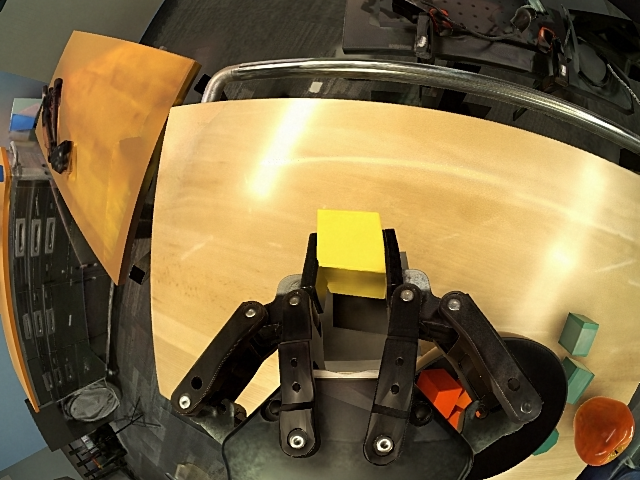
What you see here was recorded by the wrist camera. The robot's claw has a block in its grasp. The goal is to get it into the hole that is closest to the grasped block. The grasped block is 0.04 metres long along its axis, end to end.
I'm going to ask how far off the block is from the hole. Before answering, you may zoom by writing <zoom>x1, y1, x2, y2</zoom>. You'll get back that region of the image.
<zoom>270, 160, 470, 360</zoom>
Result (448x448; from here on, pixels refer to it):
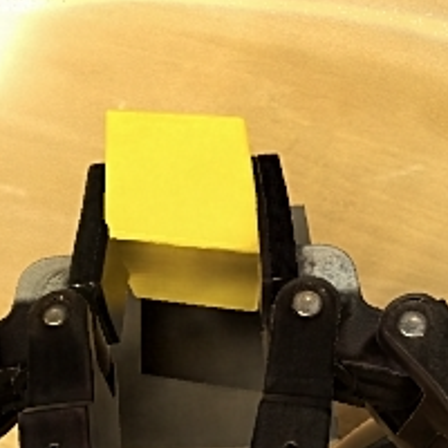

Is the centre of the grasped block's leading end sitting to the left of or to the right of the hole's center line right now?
Left

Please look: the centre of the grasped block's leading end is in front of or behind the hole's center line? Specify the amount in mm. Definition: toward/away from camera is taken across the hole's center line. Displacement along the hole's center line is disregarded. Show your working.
Leading end at (192, 247), hole at (203, 321)
Gap along the axis ≈ 5.7 mm
Pushed straight in, it lands at (192, 258)
Its miss has a component of 62.3 px away from the viewer
Scale that way ≈ 3.28 px/mm
Offset = 62.3 / 3.28 = 19.0 mm
Answer: Behind, 19.0 mm

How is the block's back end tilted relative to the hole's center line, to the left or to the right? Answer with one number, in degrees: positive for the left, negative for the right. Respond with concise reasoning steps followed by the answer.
Leading end at (192, 247)
30 mm back along its center line: (182, 195)
If it were straight, that would be at (193, 179)
The difference has a component of 10.8 px to the left
At about 4.37 px/mm, that's 10.8 / 4.37 = 2.5 mm
Its back end leans asin(2.5 / 30) = 5° that way, so its leading end points to the right
Answer: 5

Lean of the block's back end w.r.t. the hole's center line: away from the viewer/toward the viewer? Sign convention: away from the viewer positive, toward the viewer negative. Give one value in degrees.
-8

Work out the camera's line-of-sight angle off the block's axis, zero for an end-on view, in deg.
24°

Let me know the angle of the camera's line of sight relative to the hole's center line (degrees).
25°

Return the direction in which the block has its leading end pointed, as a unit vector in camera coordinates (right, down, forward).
[0.19, 0.49, 0.85]

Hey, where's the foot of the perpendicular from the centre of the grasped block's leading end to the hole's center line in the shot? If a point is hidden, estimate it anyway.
(204, 311)
